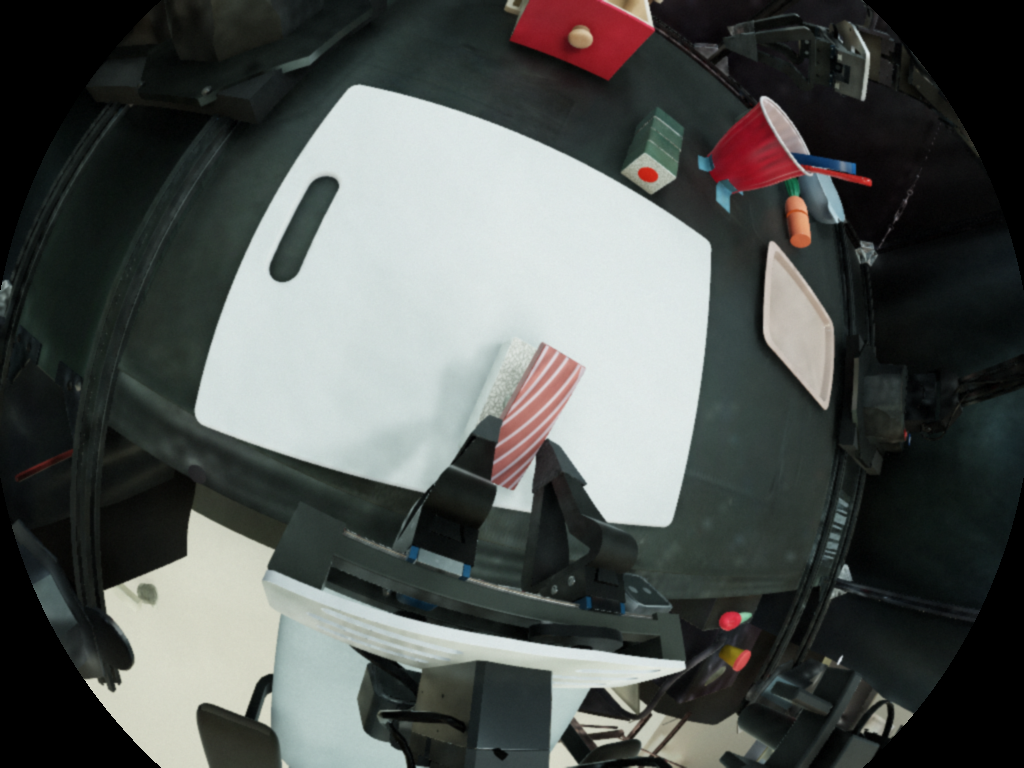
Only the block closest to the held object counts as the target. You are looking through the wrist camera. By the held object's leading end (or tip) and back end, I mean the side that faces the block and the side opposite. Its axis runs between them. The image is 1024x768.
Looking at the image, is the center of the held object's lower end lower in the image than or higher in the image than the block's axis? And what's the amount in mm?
lower, 5.5 mm

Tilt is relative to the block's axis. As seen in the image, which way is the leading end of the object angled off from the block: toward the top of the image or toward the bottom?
top

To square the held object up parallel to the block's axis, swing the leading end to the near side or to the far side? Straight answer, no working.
near side

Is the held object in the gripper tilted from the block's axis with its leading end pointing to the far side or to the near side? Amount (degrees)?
far side, 9.3 degrees
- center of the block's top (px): (517,405)
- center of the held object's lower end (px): (525,416)
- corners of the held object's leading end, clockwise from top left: (541,341), (581,363), (511,482), (472,466)
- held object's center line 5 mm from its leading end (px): (527,419)
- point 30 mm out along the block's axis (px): (538,406)
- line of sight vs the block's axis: 19.9 degrees
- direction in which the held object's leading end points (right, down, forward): [-0.15, -0.25, 0.96]
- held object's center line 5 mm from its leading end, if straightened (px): (529,416)
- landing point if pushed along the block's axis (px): (516,415)
